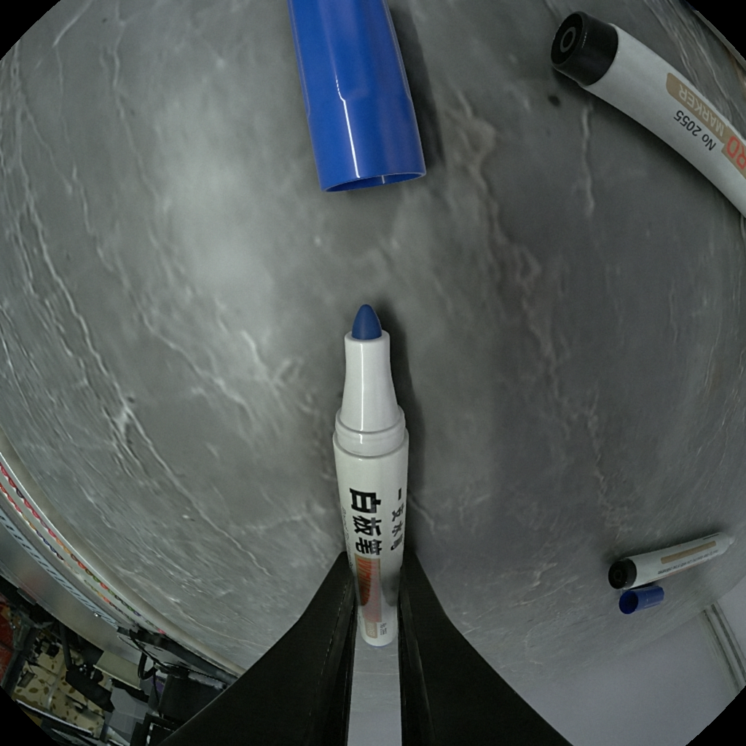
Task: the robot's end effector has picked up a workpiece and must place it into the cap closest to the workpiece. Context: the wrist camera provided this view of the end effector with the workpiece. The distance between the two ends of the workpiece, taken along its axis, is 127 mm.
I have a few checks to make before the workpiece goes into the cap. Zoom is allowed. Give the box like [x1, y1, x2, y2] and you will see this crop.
[180, 120, 520, 460]
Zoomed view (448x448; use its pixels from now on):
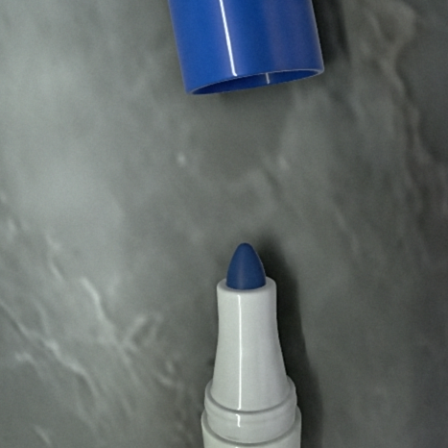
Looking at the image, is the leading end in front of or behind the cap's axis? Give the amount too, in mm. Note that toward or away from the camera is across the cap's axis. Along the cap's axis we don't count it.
2 mm behind
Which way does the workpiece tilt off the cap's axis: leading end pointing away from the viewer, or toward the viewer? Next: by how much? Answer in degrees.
1° away
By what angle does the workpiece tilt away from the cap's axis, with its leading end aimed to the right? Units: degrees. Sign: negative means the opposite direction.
8
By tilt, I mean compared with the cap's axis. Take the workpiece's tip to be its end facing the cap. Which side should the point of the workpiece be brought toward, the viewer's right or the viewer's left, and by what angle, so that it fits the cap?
The viewer's left, 8°
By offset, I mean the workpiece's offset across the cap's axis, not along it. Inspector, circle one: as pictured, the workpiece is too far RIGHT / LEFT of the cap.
Left
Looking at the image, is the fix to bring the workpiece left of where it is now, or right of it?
The fix is to bring it right.
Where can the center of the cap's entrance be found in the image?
(254, 81)
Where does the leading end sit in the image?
(244, 242)
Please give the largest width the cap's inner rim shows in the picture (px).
122
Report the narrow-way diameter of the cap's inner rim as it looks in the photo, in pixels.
12
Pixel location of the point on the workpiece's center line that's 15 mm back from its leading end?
(248, 359)
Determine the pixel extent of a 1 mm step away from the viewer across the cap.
1.0
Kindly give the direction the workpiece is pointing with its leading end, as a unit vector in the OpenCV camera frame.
[-0.03, -0.90, -0.44]
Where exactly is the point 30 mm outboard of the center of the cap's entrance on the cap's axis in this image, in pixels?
(297, 343)
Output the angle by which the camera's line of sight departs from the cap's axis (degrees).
84
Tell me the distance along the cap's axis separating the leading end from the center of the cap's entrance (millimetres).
17
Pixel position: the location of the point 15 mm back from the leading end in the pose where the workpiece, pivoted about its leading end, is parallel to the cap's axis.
(266, 357)
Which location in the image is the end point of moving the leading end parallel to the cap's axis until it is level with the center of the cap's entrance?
(215, 90)
